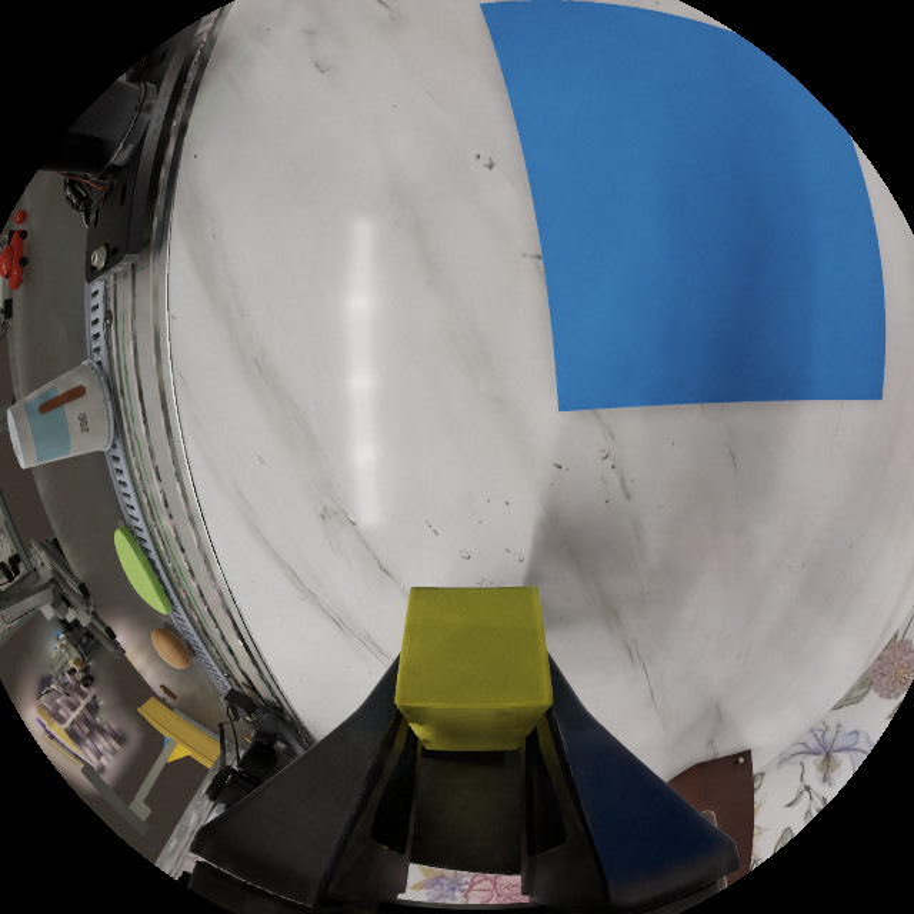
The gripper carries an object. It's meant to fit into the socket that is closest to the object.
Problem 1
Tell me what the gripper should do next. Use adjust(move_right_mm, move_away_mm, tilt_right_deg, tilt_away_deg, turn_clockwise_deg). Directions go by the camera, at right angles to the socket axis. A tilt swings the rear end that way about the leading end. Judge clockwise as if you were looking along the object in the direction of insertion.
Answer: adjust(-2.9, -0.2, 0, 12, 7)
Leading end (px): (472, 712)
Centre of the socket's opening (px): (463, 724)
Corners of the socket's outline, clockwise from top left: (428, 684), (512, 692), (506, 766), (408, 754)
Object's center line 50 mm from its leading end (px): (473, 656)
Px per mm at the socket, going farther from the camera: 2.3
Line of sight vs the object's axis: 15°
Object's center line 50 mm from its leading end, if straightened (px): (473, 618)
